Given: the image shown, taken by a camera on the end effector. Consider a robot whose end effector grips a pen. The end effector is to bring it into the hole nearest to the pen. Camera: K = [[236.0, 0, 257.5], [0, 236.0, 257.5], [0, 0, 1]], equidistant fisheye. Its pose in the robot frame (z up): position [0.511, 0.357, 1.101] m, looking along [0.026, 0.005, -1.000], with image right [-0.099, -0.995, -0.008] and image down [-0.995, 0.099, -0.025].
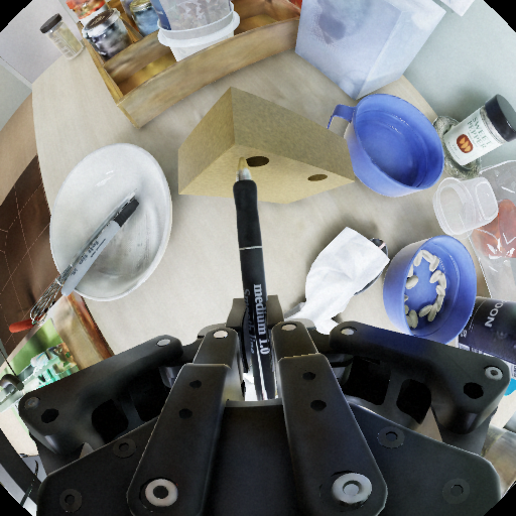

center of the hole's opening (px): [256, 161]
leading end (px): [242, 157]
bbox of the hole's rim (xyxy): [243, 156, 269, 167]
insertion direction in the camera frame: [-0.10, -0.99, 0.03]
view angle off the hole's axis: 65 degrees
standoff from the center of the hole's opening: 0 mm
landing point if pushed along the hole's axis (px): [242, 157]
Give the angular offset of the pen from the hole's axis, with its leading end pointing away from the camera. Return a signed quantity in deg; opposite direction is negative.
-1
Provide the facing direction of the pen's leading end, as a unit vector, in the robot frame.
[1.00, 0.00, 0.02]
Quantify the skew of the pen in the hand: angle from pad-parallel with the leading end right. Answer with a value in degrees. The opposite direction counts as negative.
-1
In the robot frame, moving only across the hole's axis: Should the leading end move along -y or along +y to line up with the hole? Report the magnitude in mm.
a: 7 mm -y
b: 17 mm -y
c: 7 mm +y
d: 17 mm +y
a
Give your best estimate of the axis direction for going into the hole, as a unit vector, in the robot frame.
[1.00, 0.00, 0.00]
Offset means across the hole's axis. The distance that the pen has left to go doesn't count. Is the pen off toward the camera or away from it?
toward
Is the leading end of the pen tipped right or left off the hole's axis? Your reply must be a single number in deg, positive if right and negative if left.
0
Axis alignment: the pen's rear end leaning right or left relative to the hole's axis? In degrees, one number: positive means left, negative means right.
0
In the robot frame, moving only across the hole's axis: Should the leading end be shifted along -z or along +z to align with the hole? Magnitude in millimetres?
-z, 7 mm
